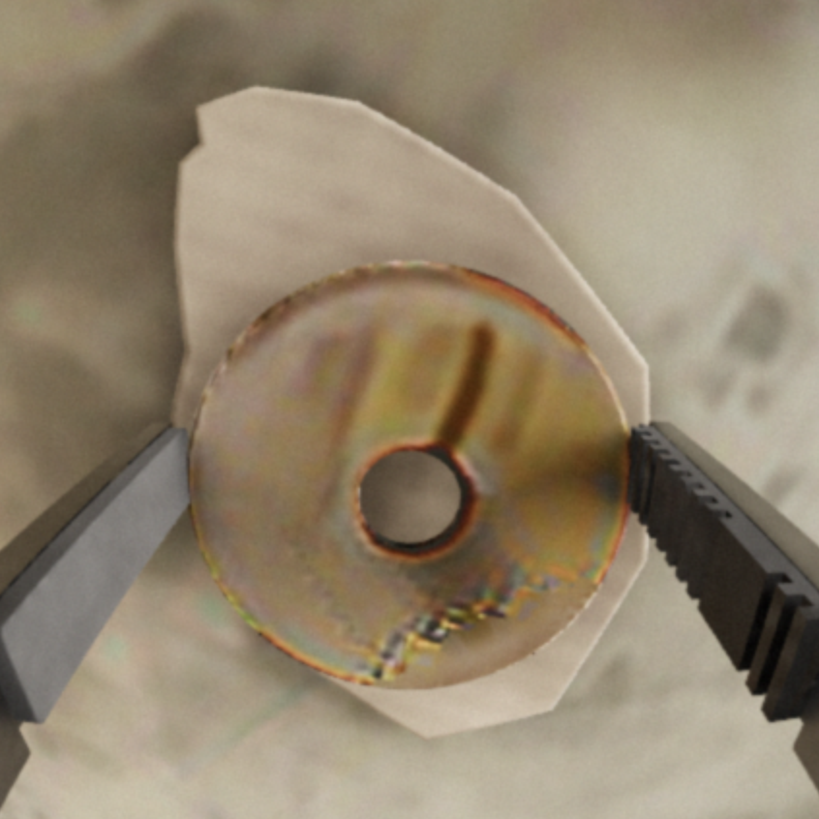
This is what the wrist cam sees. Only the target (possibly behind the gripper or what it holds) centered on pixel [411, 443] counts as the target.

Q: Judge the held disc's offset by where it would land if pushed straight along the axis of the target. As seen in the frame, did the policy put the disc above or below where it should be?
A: Below
